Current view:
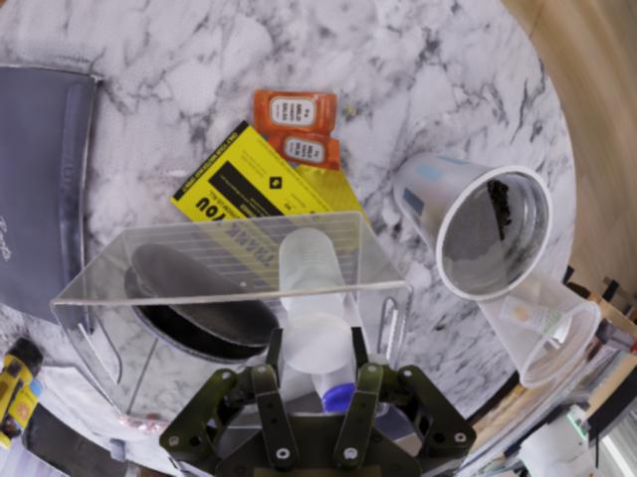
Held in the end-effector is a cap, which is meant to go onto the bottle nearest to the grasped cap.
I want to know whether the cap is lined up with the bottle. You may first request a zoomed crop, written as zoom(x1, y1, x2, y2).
zoom(280, 250, 390, 360)
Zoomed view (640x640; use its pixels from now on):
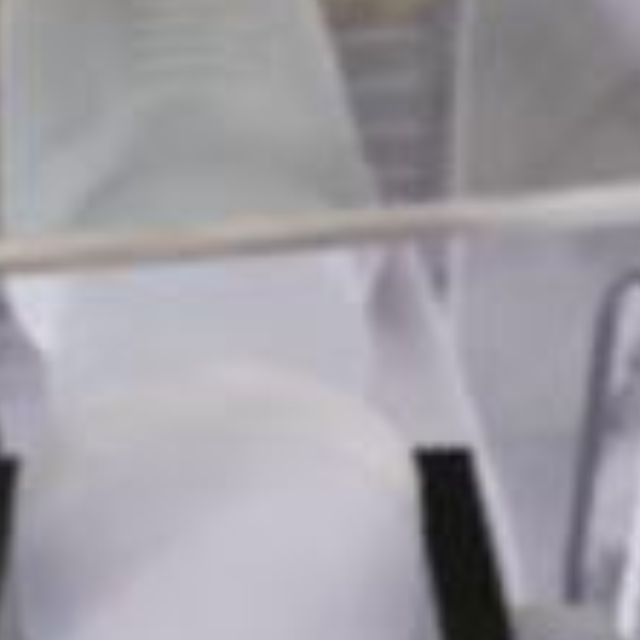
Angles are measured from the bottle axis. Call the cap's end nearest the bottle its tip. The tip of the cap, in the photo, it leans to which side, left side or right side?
right
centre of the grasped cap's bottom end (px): (217, 520)
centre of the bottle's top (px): (211, 375)
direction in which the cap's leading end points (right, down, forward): [-0.02, -0.42, 0.91]
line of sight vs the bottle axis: 40°
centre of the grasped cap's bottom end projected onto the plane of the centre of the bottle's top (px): (196, 378)
